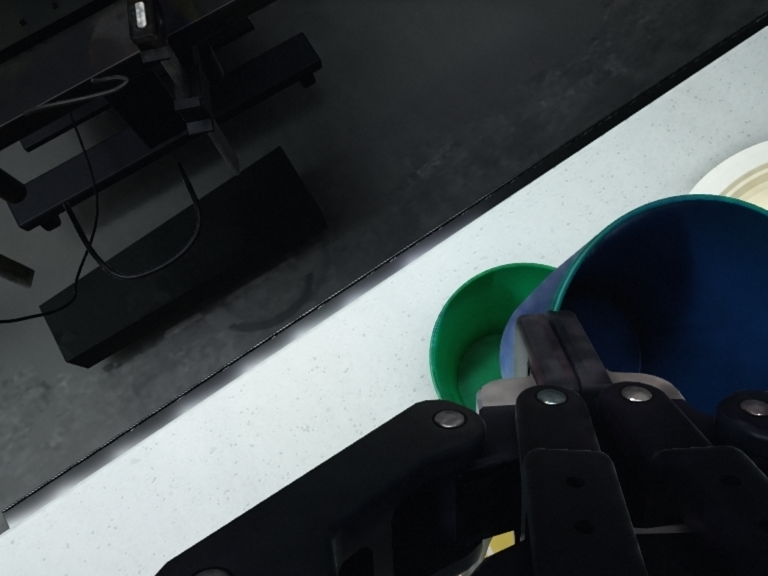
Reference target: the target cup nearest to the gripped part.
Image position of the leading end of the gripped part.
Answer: (571, 357)
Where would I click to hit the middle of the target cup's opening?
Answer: (527, 357)
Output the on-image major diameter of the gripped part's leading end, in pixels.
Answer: 151
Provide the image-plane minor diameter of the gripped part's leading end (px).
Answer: 142
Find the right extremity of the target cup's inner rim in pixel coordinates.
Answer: (624, 356)
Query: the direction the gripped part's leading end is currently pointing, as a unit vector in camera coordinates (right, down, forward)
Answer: [-0.13, 0.08, 0.99]
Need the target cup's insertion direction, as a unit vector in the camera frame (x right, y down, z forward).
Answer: [0.04, 0.24, 0.97]
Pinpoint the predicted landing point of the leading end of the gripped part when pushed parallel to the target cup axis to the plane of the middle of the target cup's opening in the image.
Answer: (550, 372)
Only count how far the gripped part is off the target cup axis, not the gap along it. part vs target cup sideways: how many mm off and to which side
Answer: 8.6 mm, right
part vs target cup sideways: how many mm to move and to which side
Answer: 8.6 mm, left
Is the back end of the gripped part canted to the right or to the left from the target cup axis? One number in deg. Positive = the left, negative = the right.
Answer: -10
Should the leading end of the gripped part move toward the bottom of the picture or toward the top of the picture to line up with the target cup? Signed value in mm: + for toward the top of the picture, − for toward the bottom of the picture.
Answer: 6.1
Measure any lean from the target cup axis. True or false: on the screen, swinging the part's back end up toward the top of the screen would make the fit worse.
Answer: False
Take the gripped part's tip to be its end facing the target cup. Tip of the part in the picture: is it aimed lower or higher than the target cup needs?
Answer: higher
